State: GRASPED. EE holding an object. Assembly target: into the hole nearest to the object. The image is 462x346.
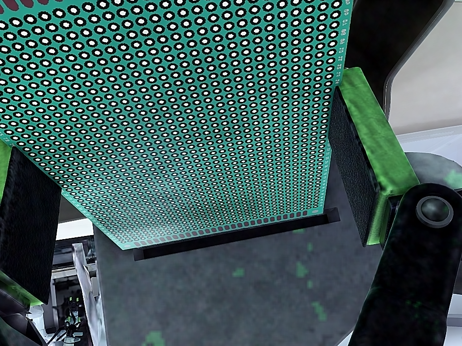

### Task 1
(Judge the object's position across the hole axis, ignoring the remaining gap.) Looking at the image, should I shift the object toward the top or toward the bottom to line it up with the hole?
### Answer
Shift it toward the bottom of the image.
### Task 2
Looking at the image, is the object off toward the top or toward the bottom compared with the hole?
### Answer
It's off toward the top of the image.
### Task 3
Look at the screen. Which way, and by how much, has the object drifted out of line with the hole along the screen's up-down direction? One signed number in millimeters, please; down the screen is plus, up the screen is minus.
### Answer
-1.0 mm
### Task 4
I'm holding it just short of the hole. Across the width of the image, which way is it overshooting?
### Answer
To the left.
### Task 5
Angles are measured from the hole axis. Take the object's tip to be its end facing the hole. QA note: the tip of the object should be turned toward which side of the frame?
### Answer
Left
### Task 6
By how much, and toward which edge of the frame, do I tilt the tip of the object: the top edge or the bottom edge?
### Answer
15° toward the top edge
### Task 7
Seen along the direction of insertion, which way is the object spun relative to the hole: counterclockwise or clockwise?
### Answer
It's spun clockwise.
